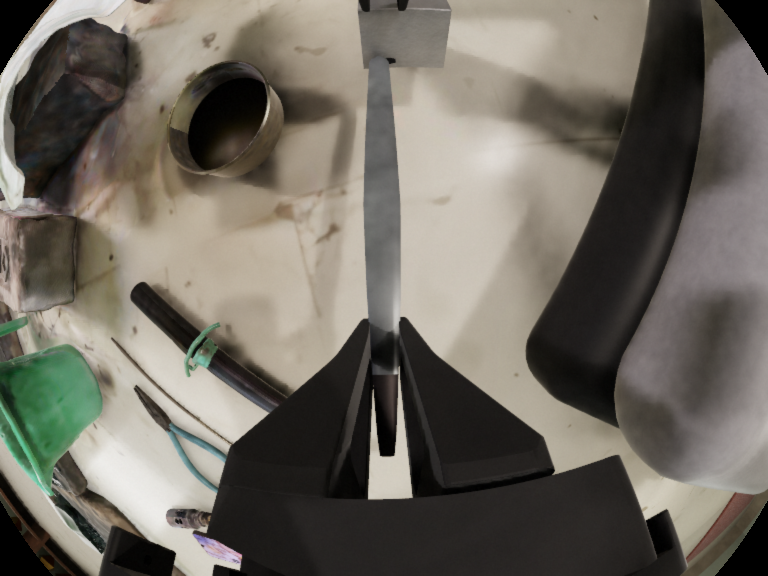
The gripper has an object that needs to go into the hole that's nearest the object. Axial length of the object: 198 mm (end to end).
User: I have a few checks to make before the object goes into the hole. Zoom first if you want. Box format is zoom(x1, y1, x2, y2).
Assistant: zoom(350, 20, 450, 120)
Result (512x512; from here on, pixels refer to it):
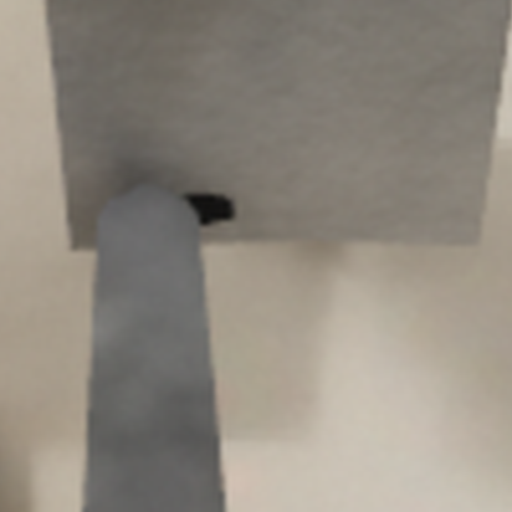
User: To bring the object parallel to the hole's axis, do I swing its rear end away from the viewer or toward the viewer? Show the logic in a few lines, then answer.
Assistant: If it were straight, the object would be seen about 33° from end-on
It's seen about 35° from end-on
Its rear end leans 35 - 33 = 2° away from the viewer, so its leading end points toward the viewer
Answer: Toward
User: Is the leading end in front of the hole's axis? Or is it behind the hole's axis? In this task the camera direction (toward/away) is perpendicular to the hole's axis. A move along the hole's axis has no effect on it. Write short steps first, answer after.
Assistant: Leading end at (147, 196), hole at (179, 210)
Gap along the axis ≈ 1.0 mm
Pushed straight in, it lands at (147, 192)
Its miss has a component of 19.0 px toward the viewer
Scale that way ≈ 6.62 px/mm
Offset = 19.0 / 6.62 = 2.9 mm
Answer: In front
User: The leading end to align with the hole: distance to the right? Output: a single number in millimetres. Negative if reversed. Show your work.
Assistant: Leading end at (147, 196), hole at (179, 210)
Gap along the axis ≈ 1.0 mm
Pushed straight in, it lands at (147, 192)
Its miss has a component of 31.5 px to the left
Scale that way ≈ 8.72 px/mm
Offset = 31.5 / 8.72 = 3.6 mm
Answer: 3.6
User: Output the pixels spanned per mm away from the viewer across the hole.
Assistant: 6.6
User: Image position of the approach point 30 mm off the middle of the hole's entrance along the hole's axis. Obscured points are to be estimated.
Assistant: (189, 359)
